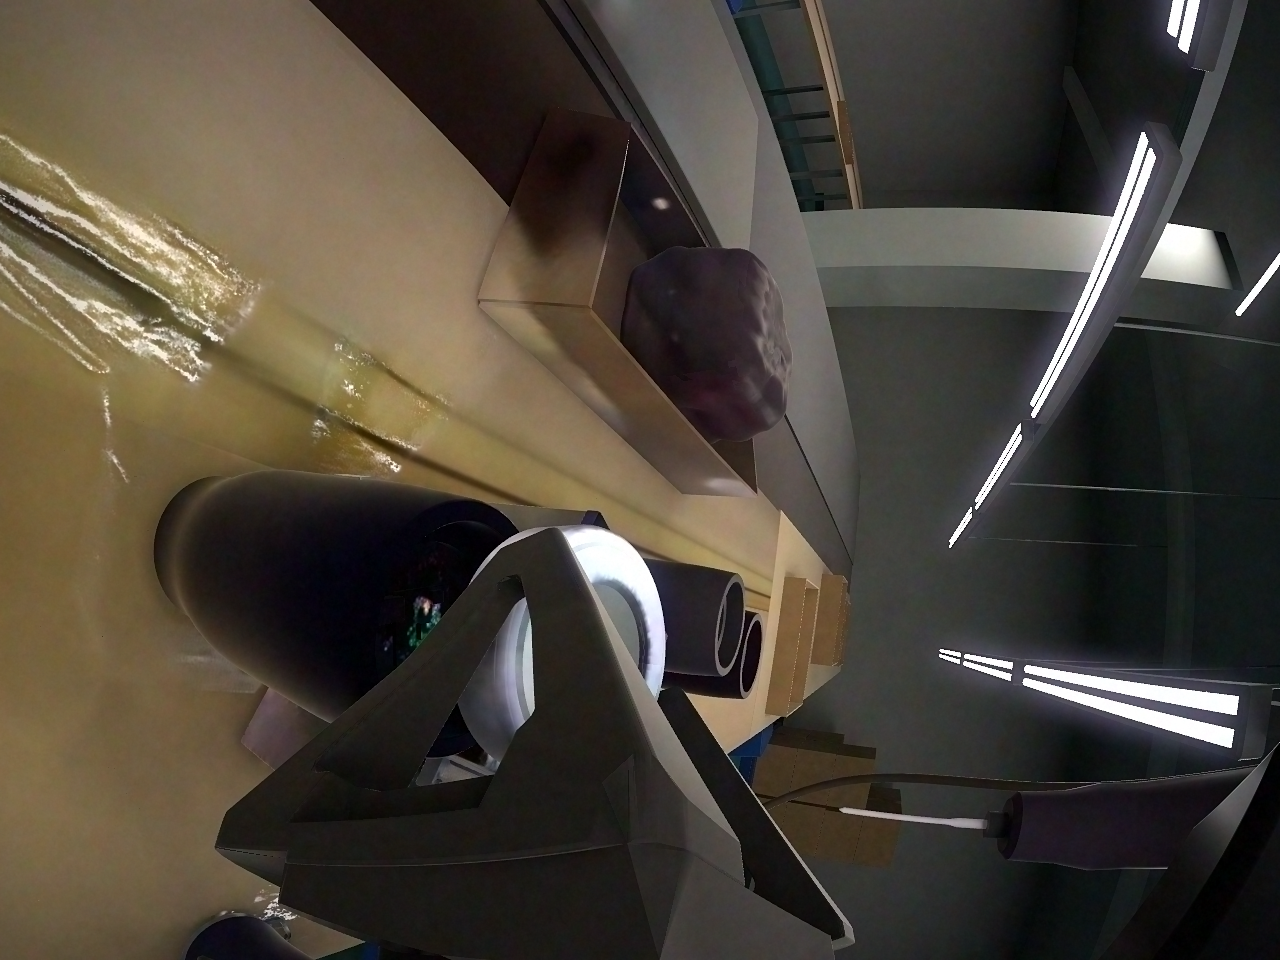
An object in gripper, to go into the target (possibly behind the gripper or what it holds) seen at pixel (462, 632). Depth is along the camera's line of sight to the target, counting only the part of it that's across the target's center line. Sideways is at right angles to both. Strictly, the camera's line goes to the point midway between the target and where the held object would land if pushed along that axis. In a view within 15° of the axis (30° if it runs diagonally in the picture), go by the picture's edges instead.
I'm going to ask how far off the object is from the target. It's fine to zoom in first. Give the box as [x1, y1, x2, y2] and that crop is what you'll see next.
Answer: [220, 410, 680, 870]
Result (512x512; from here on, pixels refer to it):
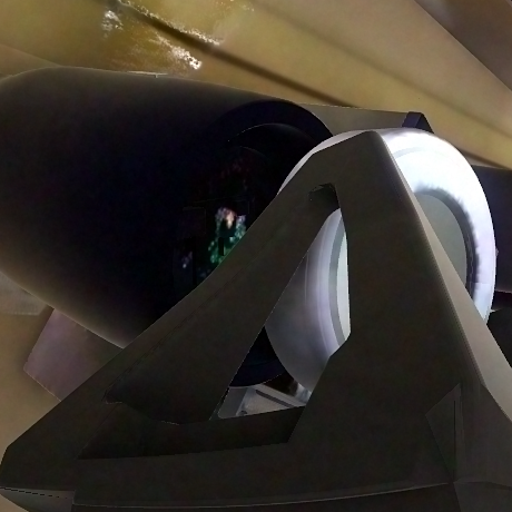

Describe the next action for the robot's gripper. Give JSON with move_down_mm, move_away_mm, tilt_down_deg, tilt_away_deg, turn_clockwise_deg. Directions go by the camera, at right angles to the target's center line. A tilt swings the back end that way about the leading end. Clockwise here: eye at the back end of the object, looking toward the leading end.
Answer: {"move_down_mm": 1.2, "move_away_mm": 4.0, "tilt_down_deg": 5, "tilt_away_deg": 11, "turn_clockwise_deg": 0}
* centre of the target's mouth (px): (270, 248)
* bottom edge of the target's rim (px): (242, 366)
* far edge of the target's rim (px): (338, 265)
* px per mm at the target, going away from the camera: 2.6
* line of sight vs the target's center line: 49°
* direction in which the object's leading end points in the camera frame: [-0.83, 0.10, 0.55]
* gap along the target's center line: 32 mm
